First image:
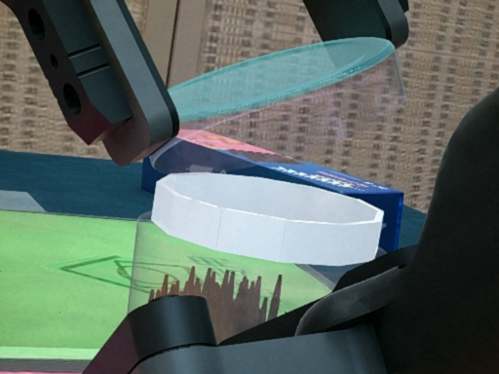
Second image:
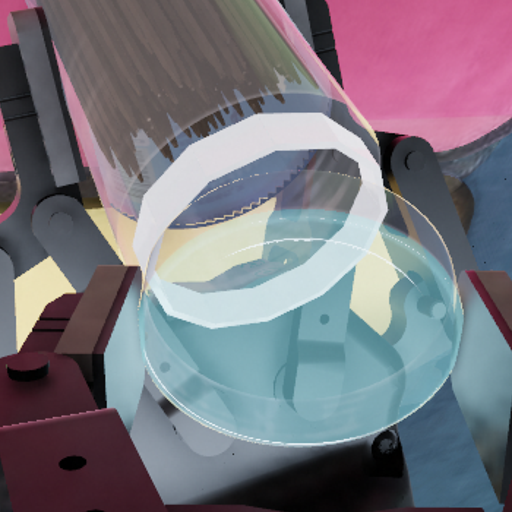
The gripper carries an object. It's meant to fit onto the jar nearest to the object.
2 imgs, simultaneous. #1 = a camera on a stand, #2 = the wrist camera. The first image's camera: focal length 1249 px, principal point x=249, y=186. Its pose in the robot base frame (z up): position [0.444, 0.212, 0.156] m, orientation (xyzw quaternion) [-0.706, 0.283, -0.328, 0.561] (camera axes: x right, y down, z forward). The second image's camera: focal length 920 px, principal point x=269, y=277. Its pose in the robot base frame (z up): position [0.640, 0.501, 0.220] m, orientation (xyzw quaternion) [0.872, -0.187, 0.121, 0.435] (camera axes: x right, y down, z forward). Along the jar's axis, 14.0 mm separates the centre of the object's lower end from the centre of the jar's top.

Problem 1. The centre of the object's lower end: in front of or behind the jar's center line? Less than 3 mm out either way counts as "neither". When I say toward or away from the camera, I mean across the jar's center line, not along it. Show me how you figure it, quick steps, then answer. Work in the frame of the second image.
The second image: leading end at x=298, y=297, jar at x=271, y=243
The first image: leading end at x=278, y=129, jar at x=271, y=196
Let g be the gap along the axis, d the offset away from the second image's camera, and s the offset to the right in the second image
s ≈ -0.3 mm
In the second image it looks 10.7 mm out along the axis: 0.79 g + 0.62 d = 10.7
In the first image it looks 13.8 mm out along the axis: 0.99 g - 0.09 d + 0.14 s = 13.8
Solving: g = 13.9 mm, d = -0.5 mm
So: neither

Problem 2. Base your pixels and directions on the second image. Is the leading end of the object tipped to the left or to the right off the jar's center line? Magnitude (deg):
Right, 18°

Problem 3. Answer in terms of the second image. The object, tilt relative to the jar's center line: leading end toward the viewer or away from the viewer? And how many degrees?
Away, 17°
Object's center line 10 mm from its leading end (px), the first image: x=265, y=84
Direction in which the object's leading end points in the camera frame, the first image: [0.26, 0.93, 0.24]
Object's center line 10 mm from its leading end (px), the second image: x=299, y=336
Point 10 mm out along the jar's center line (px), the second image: x=292, y=281
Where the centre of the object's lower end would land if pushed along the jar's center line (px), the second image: x=268, y=242
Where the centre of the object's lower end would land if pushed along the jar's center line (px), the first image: x=268, y=195

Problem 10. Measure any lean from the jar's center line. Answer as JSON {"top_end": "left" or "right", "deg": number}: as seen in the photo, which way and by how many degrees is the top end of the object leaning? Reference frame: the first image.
{"top_end": "left", "deg": 23}

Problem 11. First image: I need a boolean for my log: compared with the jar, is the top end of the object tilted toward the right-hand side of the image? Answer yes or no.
no
